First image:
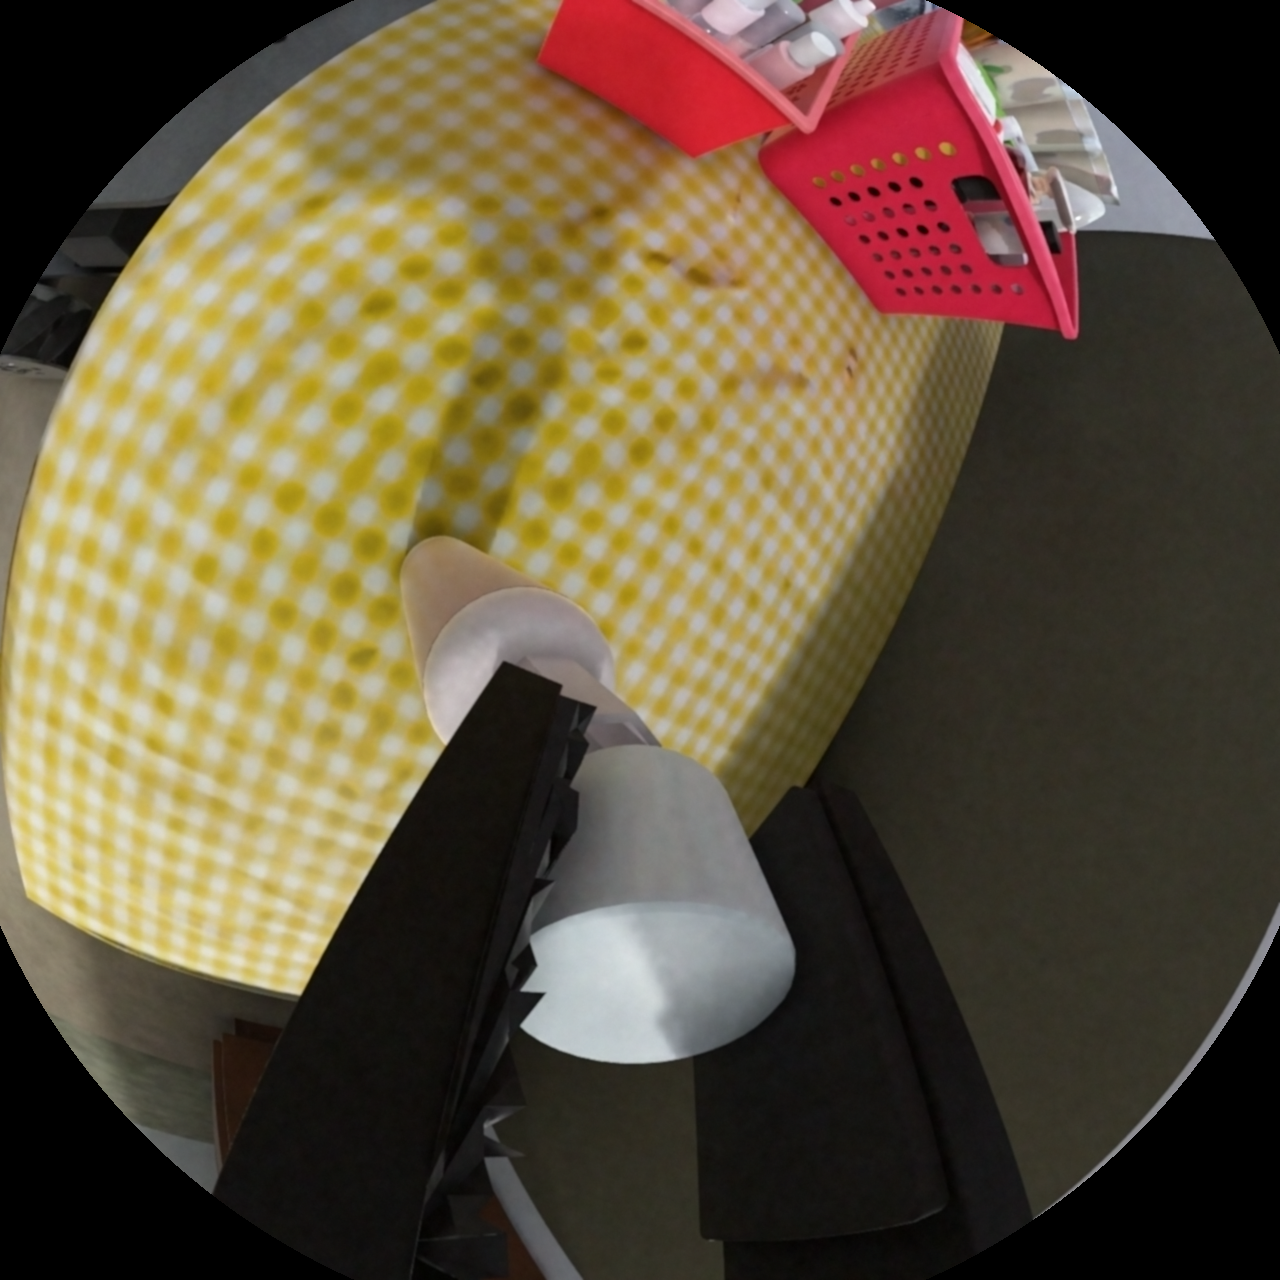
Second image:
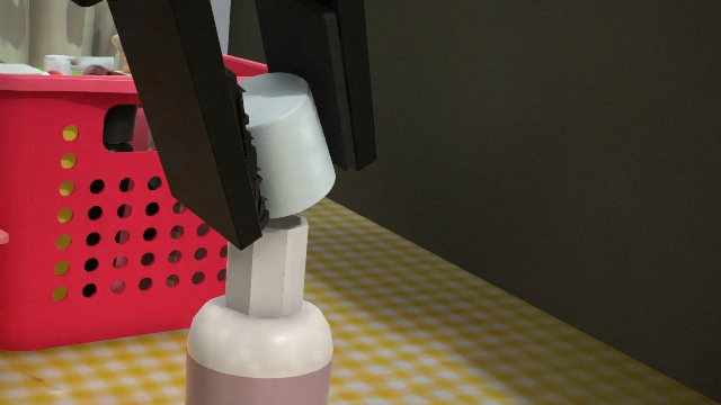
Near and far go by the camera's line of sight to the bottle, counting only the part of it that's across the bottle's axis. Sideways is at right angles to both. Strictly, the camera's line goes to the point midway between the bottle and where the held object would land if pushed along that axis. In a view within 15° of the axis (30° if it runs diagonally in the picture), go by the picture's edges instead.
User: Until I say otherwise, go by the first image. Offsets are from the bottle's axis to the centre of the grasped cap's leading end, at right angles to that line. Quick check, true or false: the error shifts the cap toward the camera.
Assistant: False
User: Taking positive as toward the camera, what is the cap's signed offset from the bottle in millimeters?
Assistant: -3.5 mm
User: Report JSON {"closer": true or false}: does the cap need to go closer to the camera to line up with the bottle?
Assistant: {"closer": true}
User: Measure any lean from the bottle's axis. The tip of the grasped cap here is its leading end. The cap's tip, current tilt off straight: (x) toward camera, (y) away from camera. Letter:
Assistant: y
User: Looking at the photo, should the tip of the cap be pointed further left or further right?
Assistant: It should be pointed further left.
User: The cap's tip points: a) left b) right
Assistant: b
